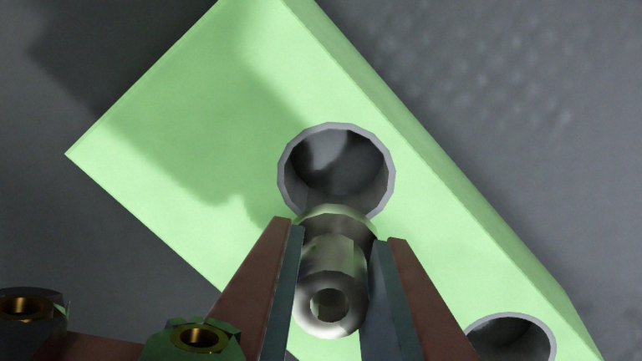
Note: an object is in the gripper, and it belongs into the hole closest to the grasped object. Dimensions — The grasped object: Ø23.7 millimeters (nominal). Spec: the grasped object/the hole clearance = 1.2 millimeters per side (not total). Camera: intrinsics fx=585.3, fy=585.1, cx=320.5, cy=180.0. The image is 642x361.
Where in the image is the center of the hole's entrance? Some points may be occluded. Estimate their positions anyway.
[335, 177]
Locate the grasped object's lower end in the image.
[332, 249]
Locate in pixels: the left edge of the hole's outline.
[283, 175]
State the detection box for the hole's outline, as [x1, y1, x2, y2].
[283, 128, 388, 223]
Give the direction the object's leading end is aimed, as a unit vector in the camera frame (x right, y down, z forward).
[0.05, -0.31, 0.95]
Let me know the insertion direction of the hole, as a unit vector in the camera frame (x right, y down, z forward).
[0.04, -0.43, 0.90]
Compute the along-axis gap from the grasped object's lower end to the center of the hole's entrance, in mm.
11
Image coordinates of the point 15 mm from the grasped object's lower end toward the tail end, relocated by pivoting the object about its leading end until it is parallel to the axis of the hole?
[330, 284]
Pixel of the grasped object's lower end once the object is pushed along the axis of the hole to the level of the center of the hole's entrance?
[333, 227]
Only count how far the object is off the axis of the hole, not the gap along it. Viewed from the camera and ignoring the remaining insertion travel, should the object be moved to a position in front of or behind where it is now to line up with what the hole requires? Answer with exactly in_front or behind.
in_front
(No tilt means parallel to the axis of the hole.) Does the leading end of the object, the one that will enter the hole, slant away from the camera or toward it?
away
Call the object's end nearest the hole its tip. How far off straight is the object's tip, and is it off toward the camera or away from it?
7°, away from the camera
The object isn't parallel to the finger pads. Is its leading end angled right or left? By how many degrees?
0°
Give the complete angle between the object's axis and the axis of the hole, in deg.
7
